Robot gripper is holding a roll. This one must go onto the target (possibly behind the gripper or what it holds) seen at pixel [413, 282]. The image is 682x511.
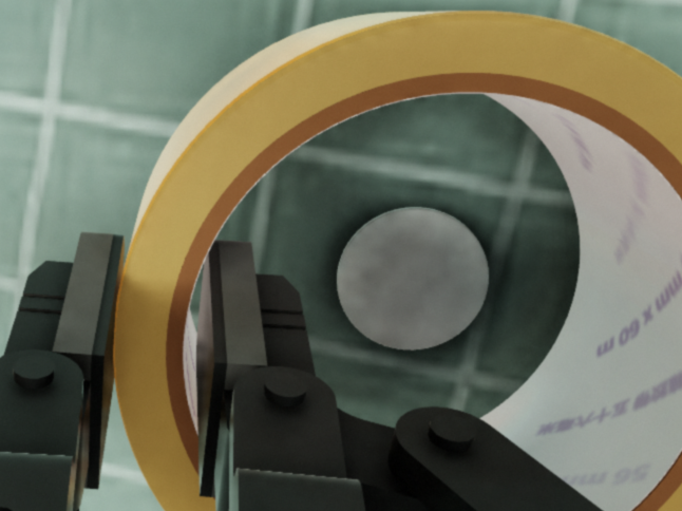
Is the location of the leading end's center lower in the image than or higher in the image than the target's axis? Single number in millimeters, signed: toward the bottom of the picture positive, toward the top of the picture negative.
-3
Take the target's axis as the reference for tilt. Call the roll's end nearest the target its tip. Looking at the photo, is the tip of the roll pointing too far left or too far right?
It's pointing too far left.
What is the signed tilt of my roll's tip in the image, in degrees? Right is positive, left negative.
-6°
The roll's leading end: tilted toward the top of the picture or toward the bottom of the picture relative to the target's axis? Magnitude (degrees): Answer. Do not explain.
0°
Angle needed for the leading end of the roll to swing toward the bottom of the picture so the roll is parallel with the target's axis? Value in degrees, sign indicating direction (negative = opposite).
0
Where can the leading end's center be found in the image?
(378, 269)
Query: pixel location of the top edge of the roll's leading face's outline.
(399, 11)
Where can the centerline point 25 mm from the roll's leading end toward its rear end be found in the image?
(403, 303)
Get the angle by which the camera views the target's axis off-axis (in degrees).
15°
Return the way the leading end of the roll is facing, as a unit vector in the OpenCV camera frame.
[0.10, -0.29, 0.95]
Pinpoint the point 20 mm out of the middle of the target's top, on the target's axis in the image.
(424, 308)
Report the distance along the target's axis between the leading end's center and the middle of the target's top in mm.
Unclear from nearly end-on: probably 0 to 9 mm. A look from the side would help.
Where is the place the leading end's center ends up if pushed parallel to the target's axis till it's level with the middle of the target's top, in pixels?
(376, 264)
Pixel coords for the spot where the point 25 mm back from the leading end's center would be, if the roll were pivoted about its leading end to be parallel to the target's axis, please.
(388, 302)
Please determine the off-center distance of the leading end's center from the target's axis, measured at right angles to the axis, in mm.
8 mm
